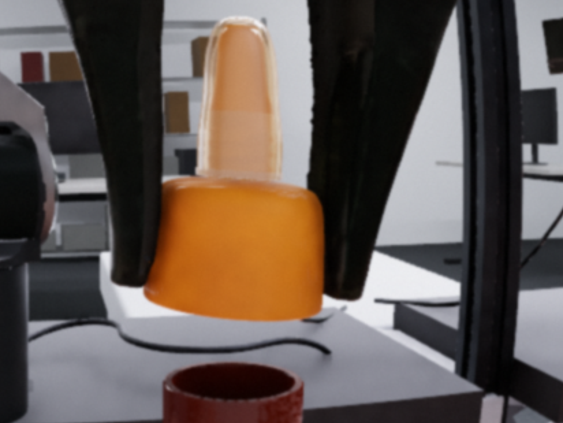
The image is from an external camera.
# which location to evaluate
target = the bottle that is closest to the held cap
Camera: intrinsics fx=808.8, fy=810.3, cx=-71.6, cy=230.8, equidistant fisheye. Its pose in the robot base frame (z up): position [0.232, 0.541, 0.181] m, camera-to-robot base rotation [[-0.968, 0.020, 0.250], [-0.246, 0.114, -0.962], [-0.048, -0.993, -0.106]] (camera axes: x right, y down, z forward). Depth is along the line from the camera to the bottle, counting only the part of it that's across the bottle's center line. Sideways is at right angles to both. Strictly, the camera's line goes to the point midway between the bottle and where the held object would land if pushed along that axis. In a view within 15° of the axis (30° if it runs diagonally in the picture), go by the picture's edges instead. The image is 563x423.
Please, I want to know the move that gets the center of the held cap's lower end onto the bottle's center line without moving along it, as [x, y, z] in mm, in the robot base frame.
[0.1, 5.3, 0.0]
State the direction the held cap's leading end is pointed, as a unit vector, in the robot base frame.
[0.08, 0.02, -1.00]
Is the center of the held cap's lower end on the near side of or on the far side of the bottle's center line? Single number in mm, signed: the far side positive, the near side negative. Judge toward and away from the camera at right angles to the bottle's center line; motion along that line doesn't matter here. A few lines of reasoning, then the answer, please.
Leading end at (232, 302), bottle at (233, 380)
Gap along the axis ≈ 12.6 mm
Pushed straight on, it lands at (230, 371)
Its miss has a component of 8.6 px to the far side
Scale that way ≈ 1.63 px/mm
Offset = 8.6 / 1.63 = 5.3 mm
Answer: 5.3
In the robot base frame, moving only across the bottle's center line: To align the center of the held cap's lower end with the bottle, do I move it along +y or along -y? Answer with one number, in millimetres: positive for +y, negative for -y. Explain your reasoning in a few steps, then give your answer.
Move right ≈ 0.6 mm, along [-0.99, 0.13, 0.00]
Move to the far side ≈ -5.3 mm, along [-0.13, -0.99, 0.00]
y: 0.6 × 0.13 + -5.3 × -0.99 = 5.3 mm
Answer: 5.3
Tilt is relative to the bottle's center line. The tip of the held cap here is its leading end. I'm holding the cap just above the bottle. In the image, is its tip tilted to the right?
No
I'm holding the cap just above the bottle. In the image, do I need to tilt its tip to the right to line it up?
Yes
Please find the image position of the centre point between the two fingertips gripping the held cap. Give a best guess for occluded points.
(232, 282)
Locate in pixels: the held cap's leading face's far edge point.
(232, 287)
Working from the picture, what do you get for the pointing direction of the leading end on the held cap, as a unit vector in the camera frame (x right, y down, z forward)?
[-0.03, 0.99, 0.11]
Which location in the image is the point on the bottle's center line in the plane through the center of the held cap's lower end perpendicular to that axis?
(235, 308)
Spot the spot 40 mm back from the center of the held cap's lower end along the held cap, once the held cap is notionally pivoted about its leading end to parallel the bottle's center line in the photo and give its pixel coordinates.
(227, 71)
